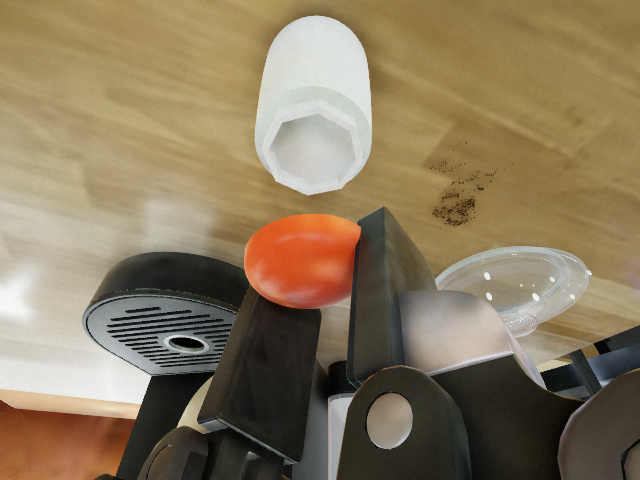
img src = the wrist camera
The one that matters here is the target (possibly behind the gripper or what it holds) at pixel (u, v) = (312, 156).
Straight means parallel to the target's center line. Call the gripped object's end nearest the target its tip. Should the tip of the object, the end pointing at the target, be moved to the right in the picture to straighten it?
Yes

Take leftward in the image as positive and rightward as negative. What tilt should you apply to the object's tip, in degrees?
-5°

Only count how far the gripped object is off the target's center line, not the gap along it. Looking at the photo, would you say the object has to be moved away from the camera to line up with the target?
No

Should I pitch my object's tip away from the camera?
Yes.

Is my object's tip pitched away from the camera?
No.
